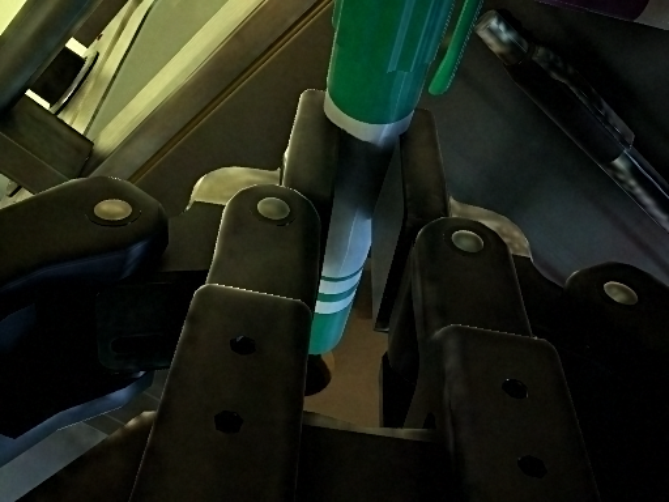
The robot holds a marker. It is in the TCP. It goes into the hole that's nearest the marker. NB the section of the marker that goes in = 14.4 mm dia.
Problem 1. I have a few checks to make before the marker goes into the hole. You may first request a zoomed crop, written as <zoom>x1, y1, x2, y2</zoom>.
<zoom>140, 160, 390, 410</zoom>
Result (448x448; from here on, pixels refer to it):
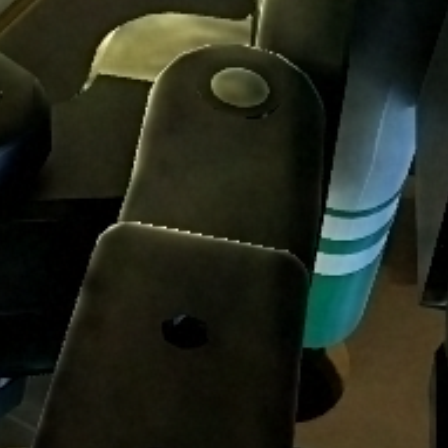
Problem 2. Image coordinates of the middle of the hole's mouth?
[290, 365]
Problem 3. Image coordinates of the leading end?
[311, 300]
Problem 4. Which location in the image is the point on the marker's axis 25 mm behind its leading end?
[333, 211]
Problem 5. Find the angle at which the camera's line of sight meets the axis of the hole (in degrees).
20
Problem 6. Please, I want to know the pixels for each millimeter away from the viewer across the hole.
6.6
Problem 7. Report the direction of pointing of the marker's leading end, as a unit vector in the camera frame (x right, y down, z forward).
[-0.13, 0.52, 0.85]
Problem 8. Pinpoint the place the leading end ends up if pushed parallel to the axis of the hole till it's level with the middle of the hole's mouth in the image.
[300, 337]
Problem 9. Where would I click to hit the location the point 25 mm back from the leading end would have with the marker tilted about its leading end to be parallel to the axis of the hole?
[333, 224]
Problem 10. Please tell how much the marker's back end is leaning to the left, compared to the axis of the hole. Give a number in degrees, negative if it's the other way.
1
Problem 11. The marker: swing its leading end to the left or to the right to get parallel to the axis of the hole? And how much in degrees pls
1 degree left
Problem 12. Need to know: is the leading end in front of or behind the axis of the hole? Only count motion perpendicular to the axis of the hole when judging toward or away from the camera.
Behind
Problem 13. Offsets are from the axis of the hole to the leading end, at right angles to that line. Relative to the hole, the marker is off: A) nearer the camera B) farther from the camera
B
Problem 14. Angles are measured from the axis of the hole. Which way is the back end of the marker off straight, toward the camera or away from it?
Away from the camera, by 4°.
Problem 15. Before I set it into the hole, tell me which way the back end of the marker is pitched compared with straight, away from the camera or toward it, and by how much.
Away from the camera by 4°
